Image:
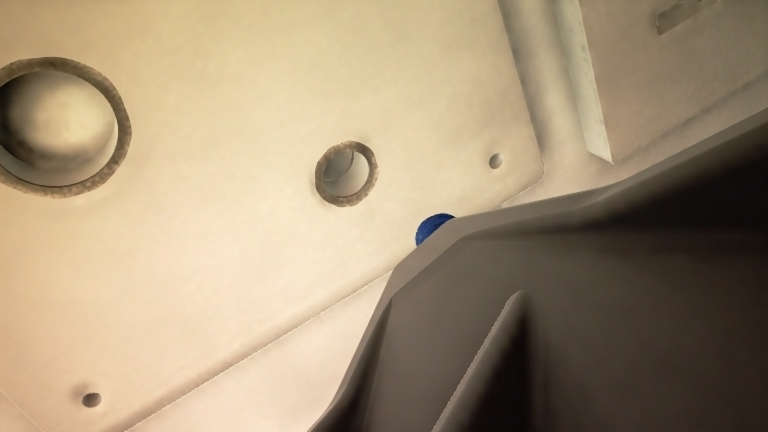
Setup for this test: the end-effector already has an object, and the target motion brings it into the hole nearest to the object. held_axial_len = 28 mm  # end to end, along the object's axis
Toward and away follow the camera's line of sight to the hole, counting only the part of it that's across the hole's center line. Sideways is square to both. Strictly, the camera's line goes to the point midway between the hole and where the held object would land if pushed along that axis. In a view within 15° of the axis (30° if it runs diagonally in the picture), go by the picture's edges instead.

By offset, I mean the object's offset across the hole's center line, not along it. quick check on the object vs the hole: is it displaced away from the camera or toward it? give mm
away from the camera, 4.6 mm

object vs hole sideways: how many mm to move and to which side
3.8 mm, left

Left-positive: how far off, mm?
-3.8 mm

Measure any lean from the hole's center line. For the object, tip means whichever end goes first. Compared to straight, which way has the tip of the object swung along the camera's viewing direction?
Away from the camera

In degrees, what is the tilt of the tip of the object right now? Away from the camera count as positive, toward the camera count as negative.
+17°

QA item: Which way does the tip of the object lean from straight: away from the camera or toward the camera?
The tip leans 17° away from the camera.

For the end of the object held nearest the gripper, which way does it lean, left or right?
left

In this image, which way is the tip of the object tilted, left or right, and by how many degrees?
Right, 6 degrees

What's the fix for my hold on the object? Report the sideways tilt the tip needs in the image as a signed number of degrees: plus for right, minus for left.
-6°
